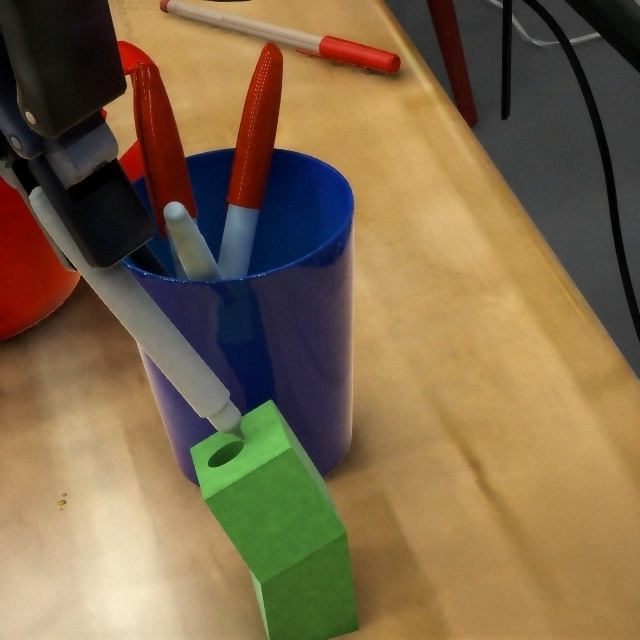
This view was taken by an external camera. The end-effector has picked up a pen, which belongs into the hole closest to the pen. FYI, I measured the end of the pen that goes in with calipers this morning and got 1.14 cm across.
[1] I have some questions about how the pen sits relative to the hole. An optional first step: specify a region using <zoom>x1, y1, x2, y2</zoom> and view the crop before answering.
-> <zoom>130, 300, 340, 510</zoom>
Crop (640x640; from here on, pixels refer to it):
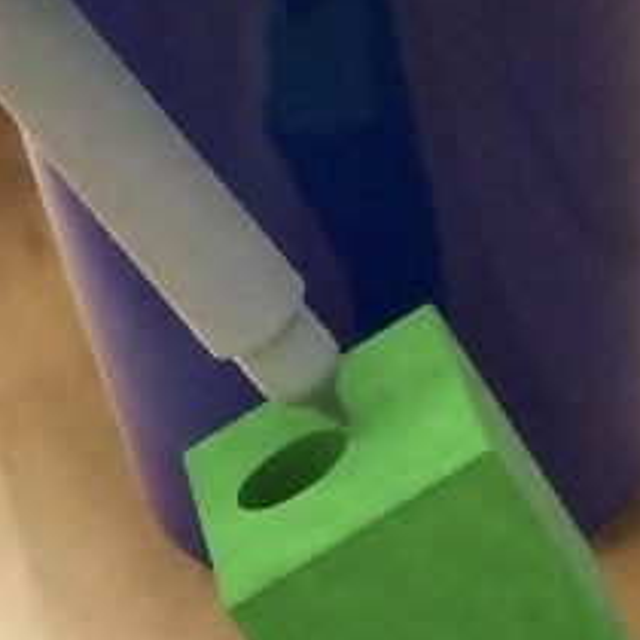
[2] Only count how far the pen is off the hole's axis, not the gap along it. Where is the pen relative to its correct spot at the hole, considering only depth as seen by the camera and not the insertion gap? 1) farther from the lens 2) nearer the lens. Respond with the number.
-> 1
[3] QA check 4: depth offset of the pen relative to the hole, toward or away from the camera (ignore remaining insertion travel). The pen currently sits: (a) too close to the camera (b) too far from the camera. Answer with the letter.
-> b
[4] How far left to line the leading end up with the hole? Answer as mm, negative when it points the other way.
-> 7
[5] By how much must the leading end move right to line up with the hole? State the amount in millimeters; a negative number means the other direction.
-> -7
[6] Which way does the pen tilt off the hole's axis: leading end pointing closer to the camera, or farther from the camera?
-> Farther
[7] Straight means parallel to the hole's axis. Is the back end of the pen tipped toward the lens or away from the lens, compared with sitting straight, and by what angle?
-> Toward the lens, 4°
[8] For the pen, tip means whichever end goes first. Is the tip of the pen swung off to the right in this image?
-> Yes.
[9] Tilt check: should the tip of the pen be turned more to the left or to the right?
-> left
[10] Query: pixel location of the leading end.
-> [347, 424]
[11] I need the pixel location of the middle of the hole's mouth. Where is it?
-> [292, 469]
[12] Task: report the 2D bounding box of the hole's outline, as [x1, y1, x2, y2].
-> [237, 428, 347, 510]
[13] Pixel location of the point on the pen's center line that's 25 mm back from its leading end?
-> [198, 244]
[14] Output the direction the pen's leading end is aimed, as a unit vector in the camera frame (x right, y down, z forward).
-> [0.56, 0.72, 0.40]
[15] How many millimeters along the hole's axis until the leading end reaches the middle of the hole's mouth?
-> 0 mm
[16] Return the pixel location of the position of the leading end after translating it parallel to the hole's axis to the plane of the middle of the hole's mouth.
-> [347, 425]
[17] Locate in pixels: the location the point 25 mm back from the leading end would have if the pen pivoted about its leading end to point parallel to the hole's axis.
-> [215, 224]
